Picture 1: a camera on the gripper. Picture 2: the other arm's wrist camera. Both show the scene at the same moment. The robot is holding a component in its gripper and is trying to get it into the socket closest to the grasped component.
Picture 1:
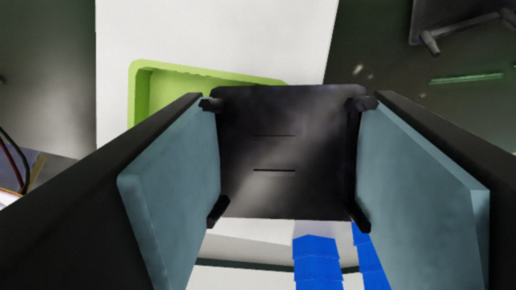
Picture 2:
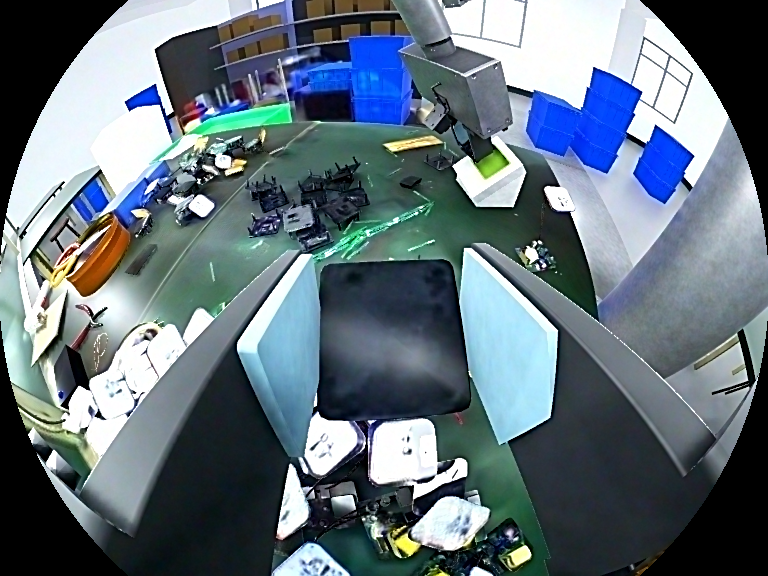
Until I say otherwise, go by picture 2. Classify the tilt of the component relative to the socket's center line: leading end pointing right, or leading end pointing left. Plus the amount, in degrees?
right, 4°
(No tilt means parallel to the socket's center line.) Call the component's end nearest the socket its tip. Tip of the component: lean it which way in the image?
Left
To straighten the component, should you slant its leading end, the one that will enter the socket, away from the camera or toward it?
toward
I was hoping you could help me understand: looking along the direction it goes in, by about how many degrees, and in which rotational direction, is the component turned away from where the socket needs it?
9° counterclockwise
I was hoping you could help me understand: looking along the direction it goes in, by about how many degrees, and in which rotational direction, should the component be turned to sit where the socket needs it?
9° clockwise
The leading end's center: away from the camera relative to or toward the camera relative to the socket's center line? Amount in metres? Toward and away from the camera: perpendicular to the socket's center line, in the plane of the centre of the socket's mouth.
away, 0.0269 m
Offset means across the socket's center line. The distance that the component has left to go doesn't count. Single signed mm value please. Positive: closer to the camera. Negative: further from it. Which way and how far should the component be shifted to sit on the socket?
26.9
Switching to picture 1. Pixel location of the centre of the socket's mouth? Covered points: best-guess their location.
[203, 141]
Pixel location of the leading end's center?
[284, 153]
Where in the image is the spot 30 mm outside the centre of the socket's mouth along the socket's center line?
[169, 168]
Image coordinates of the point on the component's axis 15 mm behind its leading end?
[285, 163]
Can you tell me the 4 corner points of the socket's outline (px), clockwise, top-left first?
[135, 64], [284, 86], [264, 209], [132, 189]
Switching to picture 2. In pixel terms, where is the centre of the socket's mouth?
[489, 161]
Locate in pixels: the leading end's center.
[477, 147]
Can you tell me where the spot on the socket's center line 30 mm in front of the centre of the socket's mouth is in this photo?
[481, 148]
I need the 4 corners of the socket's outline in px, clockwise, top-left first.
[470, 159], [493, 144], [510, 163], [485, 179]
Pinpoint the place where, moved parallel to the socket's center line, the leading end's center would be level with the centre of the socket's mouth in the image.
[480, 151]
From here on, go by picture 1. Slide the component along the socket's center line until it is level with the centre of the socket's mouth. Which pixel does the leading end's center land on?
[282, 145]
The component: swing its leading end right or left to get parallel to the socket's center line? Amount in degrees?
left, 3°
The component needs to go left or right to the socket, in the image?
Left
